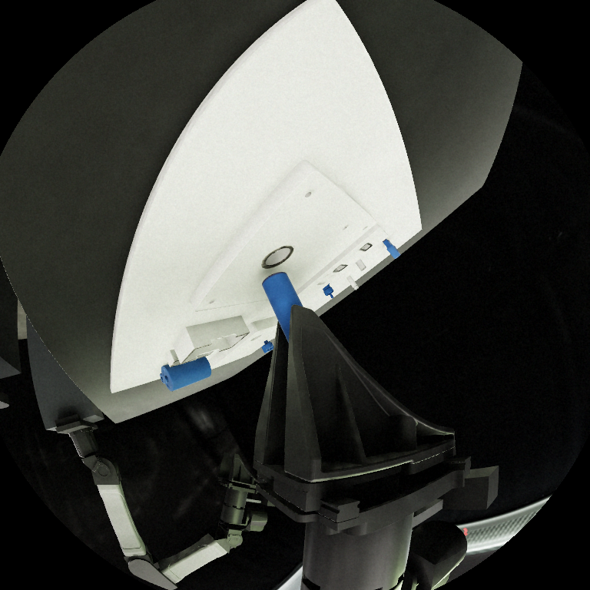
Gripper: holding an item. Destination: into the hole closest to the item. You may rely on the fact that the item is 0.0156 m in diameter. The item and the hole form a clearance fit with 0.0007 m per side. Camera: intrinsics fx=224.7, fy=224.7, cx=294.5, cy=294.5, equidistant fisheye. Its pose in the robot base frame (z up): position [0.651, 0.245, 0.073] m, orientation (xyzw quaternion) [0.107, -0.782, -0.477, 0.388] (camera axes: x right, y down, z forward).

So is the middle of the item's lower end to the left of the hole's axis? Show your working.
Leading end at (274, 279), hole at (278, 257)
Gap along the axis ≈ 12.2 mm
Pushed straight in, it lands at (264, 262)
Its miss has a component of 14.4 px left
Scale that way ≈ 1.67 px/mm
Offset = 14.4 / 1.67 = 8.6 mm
Answer: yes

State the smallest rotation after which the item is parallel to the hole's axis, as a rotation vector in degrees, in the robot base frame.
[1, -5, 0]

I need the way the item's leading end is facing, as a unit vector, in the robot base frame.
[-0.09, -0.02, -1.00]

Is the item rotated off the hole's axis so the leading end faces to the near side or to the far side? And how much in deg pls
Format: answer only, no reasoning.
far side, 3°

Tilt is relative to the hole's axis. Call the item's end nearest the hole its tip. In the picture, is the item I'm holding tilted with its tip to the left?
No

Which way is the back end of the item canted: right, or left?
It's canted left.

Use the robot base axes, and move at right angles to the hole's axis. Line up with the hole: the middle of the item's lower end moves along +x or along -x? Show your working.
Move right ≈ 8.7 mm, along [-0.69, -0.72, 0.00]
Move to the far side ≈ 3.8 mm, along [-0.72, 0.69, 0.00]
x: 8.7 × -0.69 + 3.8 × -0.72 = -8.7 mm
Answer: -x

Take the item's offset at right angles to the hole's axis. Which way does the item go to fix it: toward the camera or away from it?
Away from the camera, 3.8 mm.

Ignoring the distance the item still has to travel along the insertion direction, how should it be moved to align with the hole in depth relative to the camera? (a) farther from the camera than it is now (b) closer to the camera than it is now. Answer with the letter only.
a

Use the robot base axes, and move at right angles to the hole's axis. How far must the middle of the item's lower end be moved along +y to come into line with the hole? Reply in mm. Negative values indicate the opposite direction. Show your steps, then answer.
Move right ≈ 8.7 mm, along [-0.69, -0.72, 0.00]
Move to the far side ≈ 3.8 mm, along [-0.72, 0.69, 0.00]
y: 8.7 × -0.72 + 3.8 × 0.69 = -3.6 mm
Answer: -3.6

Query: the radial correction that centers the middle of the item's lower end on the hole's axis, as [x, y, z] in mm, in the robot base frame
[-8.7, -3.7, 0.0]
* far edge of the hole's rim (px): (280, 262)
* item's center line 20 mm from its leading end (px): (288, 309)
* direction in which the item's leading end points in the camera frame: [-0.43, -0.85, 0.30]
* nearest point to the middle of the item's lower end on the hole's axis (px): (288, 273)
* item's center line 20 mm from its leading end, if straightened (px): (291, 308)
